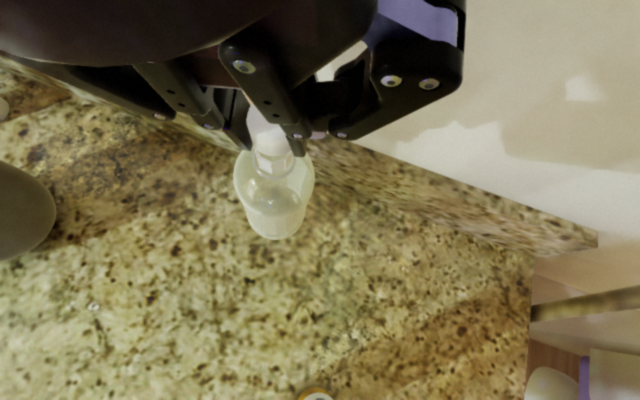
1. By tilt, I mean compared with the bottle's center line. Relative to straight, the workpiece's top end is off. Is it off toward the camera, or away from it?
away

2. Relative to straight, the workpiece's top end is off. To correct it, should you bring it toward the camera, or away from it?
toward

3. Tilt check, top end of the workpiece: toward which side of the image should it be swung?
Right

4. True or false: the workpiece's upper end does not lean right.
true

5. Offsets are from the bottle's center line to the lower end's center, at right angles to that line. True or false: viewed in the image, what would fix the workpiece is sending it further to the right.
False

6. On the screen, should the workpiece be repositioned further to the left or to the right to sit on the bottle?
It should be repositioned further to the left.

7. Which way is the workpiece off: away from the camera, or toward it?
away

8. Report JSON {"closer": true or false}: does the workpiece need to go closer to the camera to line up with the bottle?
{"closer": true}

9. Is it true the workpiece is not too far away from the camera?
No
